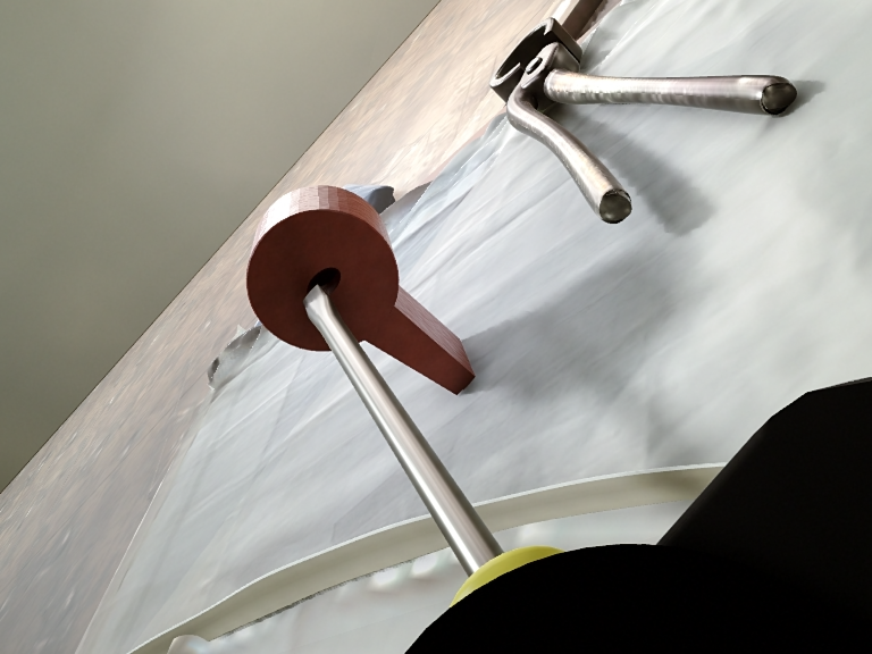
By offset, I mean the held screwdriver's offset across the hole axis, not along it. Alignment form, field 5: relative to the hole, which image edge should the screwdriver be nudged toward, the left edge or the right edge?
Right edge
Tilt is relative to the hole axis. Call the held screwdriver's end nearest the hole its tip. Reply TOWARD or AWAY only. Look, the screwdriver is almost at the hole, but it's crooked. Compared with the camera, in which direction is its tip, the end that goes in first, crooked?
AWAY
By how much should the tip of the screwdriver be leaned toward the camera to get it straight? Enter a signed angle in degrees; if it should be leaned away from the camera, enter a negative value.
2°
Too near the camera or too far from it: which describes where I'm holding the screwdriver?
Too far from it.
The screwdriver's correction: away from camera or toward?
Toward the camera.
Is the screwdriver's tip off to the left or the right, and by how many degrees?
The left, 12°
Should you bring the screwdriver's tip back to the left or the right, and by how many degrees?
The right, 12°
